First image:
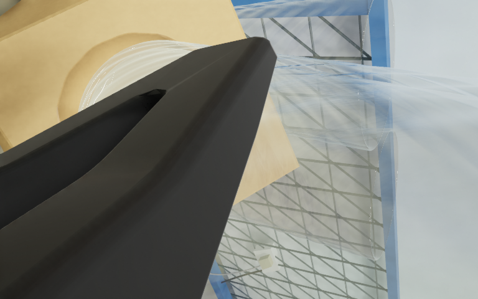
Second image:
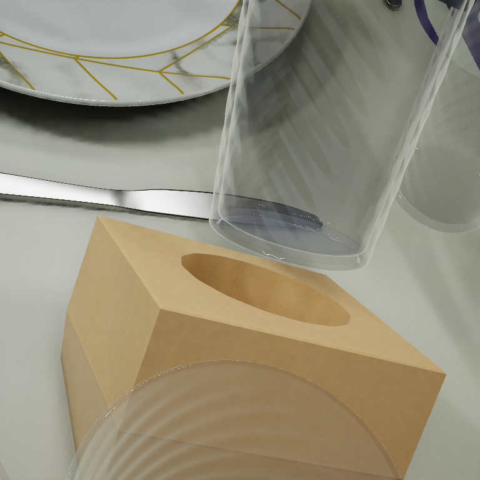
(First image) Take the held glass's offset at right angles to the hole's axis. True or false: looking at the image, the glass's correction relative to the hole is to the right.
False
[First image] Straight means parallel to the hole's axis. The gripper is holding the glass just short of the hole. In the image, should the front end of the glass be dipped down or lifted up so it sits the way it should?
down
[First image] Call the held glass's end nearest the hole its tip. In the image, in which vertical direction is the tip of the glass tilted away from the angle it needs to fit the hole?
Up
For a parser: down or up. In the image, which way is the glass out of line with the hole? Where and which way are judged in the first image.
up
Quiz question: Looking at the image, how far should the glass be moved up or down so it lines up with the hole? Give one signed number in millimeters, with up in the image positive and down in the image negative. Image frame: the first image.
-1.6 mm
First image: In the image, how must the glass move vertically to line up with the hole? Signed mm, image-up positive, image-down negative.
-1.6 mm
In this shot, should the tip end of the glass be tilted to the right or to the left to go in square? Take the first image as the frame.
It should be tilted to the right.
